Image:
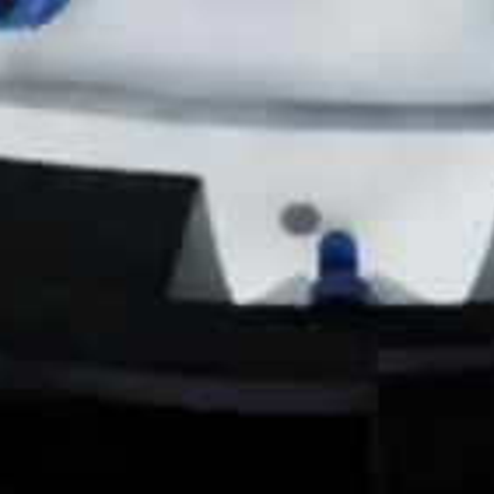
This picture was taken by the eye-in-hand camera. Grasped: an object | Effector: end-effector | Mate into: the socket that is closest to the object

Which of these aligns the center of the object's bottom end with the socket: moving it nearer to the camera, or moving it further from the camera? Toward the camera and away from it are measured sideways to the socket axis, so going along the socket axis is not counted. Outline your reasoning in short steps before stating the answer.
Leading end at [337, 244], socket at [300, 219]
Gap along the axis ≈ 2.0 mm
Pushed straight in, it lands at [337, 239]
Its miss has a component of 20.5 px further from the camera
Scale that way ≈ 3.65 px/mm
Offset = 20.5 / 3.65 = 5.6 mm
Final answer: nearer
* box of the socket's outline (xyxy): [279, 202, 320, 236]
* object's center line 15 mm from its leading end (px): [339, 281]
